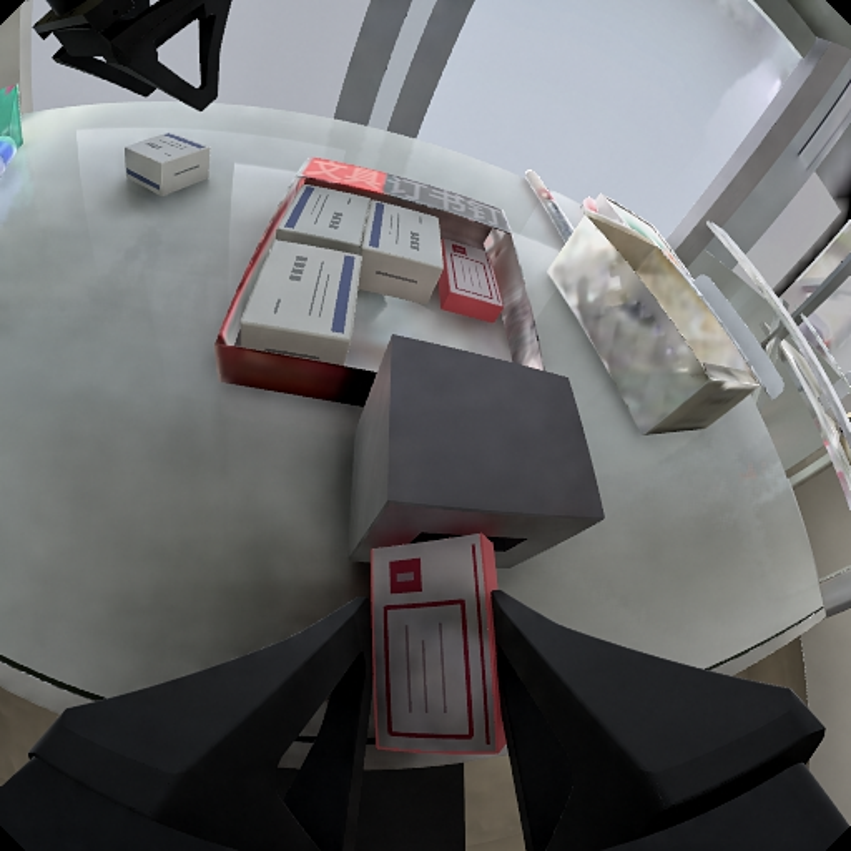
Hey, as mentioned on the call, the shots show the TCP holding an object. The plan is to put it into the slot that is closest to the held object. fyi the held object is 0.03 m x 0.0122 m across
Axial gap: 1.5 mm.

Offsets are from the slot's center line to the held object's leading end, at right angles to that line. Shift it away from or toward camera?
Away
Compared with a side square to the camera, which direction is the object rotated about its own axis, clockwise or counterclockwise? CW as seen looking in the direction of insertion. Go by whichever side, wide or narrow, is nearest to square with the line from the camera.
counterclockwise
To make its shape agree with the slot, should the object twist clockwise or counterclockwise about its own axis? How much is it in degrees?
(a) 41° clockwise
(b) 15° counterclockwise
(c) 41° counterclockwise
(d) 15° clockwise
a
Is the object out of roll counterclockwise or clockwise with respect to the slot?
counterclockwise
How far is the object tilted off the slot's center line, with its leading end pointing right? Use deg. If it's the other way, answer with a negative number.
-1
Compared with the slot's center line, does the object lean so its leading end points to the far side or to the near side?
near side
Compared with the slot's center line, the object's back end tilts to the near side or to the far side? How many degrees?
2° to the far side
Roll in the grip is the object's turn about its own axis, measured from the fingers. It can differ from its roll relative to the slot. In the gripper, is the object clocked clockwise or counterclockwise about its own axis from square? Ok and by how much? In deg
19° counterclockwise
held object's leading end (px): (432, 546)
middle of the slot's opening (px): (468, 543)
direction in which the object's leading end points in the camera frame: [-0.05, -0.86, 0.51]
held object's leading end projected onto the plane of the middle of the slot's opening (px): (431, 541)
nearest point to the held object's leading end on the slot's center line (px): (468, 548)
